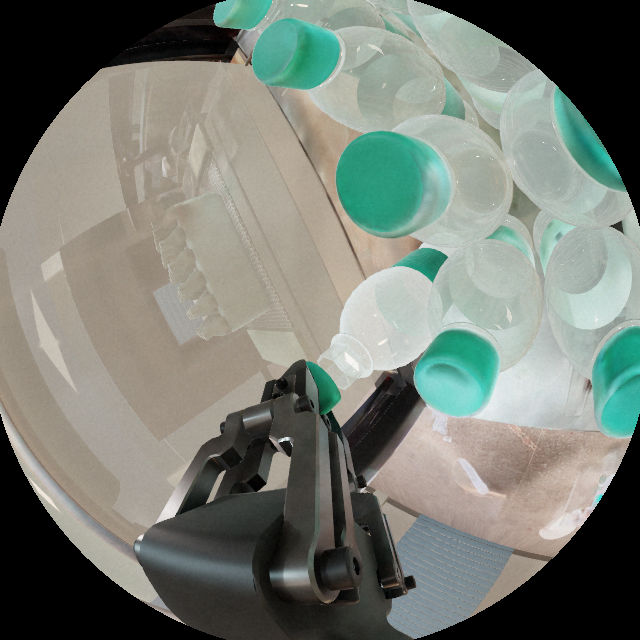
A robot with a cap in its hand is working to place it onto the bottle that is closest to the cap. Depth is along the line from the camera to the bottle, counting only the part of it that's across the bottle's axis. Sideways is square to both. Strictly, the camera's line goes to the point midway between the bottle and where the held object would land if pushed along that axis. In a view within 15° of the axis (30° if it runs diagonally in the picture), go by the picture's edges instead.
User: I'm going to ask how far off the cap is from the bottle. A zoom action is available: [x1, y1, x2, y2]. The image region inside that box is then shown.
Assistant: [280, 310, 380, 410]
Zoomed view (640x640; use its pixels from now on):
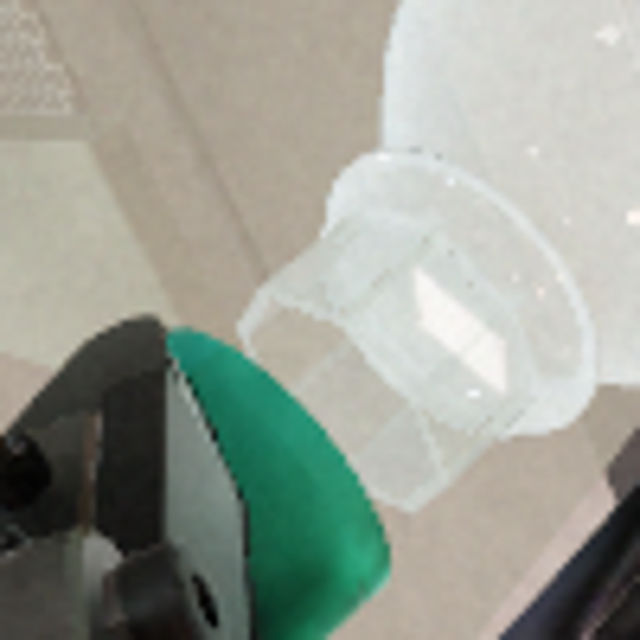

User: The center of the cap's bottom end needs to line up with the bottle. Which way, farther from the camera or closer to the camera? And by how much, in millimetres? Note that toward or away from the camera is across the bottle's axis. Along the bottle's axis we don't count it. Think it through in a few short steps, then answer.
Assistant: Leading end at (271, 461), bottle at (338, 403)
Gap along the axis ≈ 5.5 mm
Pushed straight on, it lands at (312, 425)
Its miss has a component of 34.0 px farther from the camera
Scale that way ≈ 4.6 px/mm
Offset = 34.0 / 4.6 = 7.4 mm
=> 7.4 mm closer

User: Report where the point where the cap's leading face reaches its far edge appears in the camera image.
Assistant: (231, 496)

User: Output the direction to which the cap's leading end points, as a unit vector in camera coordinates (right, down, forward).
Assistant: [0.72, -0.49, 0.49]

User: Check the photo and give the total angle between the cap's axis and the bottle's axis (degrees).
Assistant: 2
